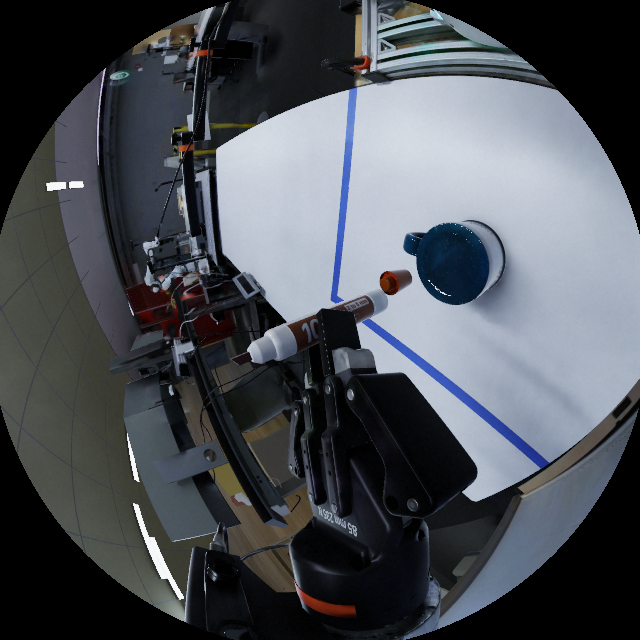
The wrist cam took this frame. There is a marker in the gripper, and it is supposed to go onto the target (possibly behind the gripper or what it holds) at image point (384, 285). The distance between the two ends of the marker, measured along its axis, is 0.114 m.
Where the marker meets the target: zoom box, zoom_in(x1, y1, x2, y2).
zoom_in(330, 240, 430, 340)
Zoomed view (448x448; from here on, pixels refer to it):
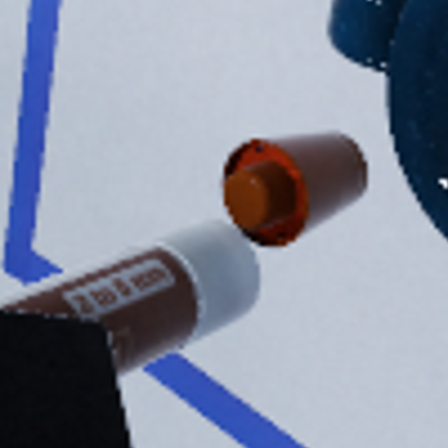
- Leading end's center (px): (217, 270)
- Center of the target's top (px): (243, 201)
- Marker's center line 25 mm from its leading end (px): (121, 312)
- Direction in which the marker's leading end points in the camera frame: [0.76, -0.31, 0.57]
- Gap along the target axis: 3.4 mm
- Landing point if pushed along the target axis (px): (230, 265)
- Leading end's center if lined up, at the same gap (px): (230, 206)

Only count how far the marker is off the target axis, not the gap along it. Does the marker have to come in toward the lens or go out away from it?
in
